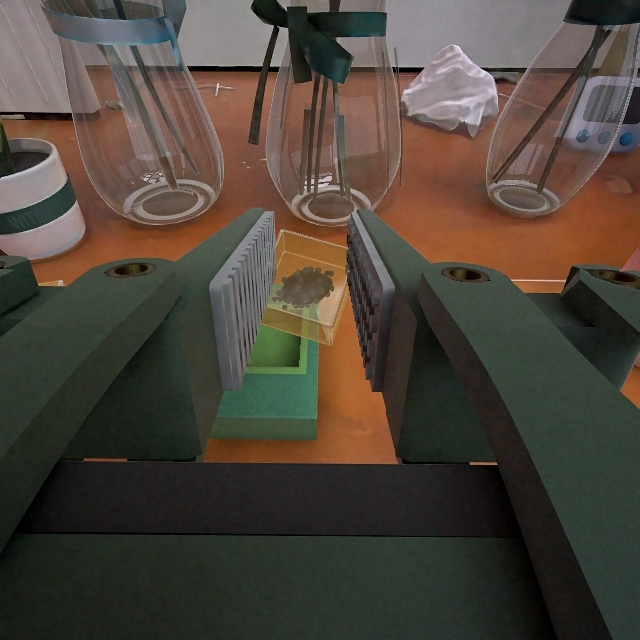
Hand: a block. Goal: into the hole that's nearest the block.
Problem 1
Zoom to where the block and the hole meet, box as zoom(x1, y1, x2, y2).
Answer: zoom(110, 150, 420, 460)
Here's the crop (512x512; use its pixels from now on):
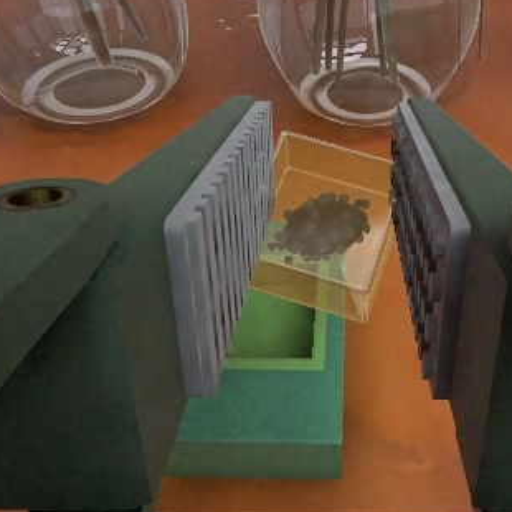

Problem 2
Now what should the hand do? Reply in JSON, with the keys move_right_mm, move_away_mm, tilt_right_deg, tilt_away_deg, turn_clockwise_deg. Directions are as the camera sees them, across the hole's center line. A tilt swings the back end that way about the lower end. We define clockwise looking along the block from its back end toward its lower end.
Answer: {"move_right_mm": -17.3, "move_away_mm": 7.0, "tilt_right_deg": 3, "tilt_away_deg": 20, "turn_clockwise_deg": -17}

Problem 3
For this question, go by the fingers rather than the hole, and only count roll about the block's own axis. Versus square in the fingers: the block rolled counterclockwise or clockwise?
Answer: clockwise

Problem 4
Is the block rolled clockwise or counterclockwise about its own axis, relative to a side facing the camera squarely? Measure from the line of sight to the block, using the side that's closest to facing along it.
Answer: clockwise

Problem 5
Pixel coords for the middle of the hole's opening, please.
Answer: [258, 307]

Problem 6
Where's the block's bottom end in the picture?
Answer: [324, 241]

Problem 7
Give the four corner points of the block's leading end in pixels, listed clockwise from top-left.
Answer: [286, 166], [407, 200], [366, 325], [235, 284]

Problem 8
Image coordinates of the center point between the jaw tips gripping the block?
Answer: [331, 158]

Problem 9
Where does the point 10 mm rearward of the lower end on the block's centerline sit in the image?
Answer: [323, 219]

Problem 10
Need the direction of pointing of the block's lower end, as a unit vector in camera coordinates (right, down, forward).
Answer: [-0.01, 0.38, 0.92]

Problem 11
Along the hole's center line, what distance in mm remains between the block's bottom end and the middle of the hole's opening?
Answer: 28.3 mm

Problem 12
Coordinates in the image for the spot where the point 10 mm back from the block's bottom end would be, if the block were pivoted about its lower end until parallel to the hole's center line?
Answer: [323, 206]

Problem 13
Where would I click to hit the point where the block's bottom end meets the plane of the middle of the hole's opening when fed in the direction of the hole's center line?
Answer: [326, 321]

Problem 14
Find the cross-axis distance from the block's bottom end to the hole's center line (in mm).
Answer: 18.7 mm
